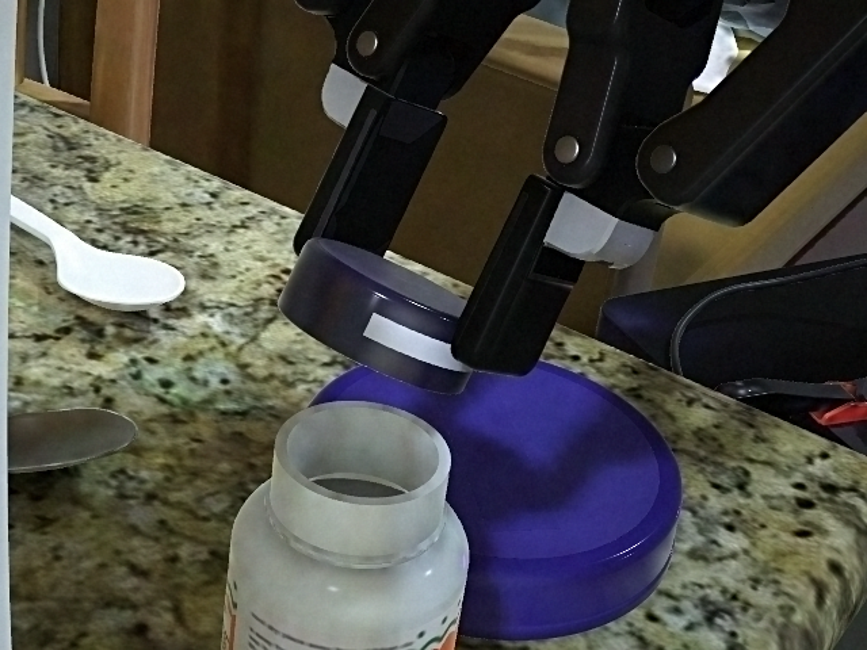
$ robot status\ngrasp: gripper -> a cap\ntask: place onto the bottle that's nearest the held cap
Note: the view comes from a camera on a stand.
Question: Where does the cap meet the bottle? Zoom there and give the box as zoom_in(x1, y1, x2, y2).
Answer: zoom_in(160, 260, 520, 620)
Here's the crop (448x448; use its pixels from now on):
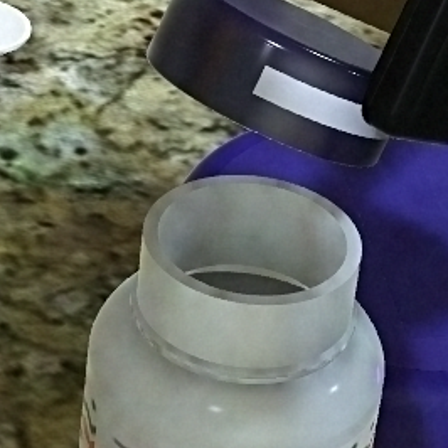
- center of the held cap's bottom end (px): (261, 109)
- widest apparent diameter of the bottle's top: 219 px
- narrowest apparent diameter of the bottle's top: 128 px
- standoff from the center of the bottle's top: 25.5 mm
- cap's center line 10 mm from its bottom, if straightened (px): (268, 54)
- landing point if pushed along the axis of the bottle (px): (244, 241)
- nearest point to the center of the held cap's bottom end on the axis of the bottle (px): (270, 105)

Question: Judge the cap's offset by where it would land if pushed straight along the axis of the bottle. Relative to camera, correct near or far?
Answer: Far

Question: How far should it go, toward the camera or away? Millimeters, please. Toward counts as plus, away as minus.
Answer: -1.5 mm

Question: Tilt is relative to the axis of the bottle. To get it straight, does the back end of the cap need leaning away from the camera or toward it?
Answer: Toward the camera

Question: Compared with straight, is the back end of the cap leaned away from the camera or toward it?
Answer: Away from the camera

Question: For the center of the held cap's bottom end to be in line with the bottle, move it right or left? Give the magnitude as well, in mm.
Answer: right, 1.3 mm

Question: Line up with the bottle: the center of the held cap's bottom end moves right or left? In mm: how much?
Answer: right, 1.3 mm

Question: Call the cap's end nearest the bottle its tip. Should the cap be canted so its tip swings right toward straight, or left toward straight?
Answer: Right

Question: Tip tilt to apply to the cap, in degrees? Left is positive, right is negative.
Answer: -18°
